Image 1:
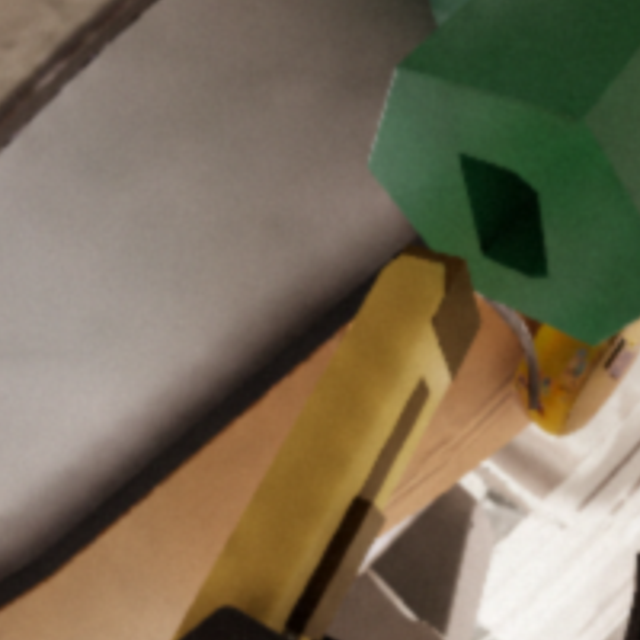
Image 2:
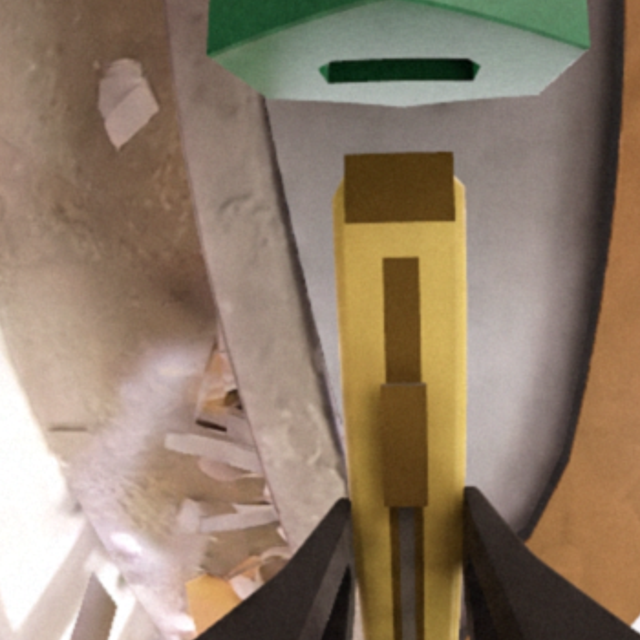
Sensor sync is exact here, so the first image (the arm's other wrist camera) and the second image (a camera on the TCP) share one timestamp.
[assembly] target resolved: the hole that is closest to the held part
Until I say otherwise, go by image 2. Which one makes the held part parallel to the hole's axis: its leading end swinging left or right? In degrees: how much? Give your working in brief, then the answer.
Leading end at (398, 161)
50 mm back along its center line: (404, 395)
If it were straight, that would be at (401, 384)
The difference has a component of 2.4 px right
At about 4.53 px/mm, that's 2.4 / 4.53 = 0.5 mm
Its rear end leans asin(0.5 / 50) = 1° that way, so its leading end points left
So: right, 1°

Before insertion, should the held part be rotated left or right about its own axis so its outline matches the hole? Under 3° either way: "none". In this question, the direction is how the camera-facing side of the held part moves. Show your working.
Across its leading end, its midline runs from (347, 162) to (450, 160)
Matched to the hole, that would run from (347, 163) to (450, 160)
So it's rolled about 1° right
So: none

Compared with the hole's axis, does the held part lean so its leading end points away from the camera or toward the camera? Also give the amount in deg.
away, 11°

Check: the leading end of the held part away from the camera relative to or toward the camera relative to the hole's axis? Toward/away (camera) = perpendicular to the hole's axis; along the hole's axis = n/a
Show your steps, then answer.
Image 2: leading end at (398, 161), hole at (399, 70)
Image 1: leading end at (446, 285), hole at (506, 222)
Let g be the gap along the axis, d the offset away from image 2's camera, and s the offset to the right in image 2
s ≈ -0.4 mm
In image 2 it looks 19.6 mm out along the axis: 0.96 g + 0.27 d = 19.6
In image 1 it looks -1.6 mm across the axis (right is positive): -0.87 d + 0.49 s = -1.6
Solving: g = 20.0 mm, d = 1.6 mm
So: away
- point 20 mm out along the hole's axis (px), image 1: (452, 289)
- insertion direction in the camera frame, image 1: [0.60, -0.70, 0.38]
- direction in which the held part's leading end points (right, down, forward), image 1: [0.44, -0.77, 0.46]
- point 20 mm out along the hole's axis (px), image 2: (400, 160)
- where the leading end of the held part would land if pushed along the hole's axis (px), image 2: (397, 72)
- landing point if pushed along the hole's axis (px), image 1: (499, 218)

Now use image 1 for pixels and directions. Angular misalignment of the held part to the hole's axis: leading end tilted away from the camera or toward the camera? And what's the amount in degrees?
away, 5°

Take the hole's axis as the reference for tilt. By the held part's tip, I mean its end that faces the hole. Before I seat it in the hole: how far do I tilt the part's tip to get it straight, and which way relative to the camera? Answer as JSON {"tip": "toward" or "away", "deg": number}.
{"tip": "toward", "deg": 5}
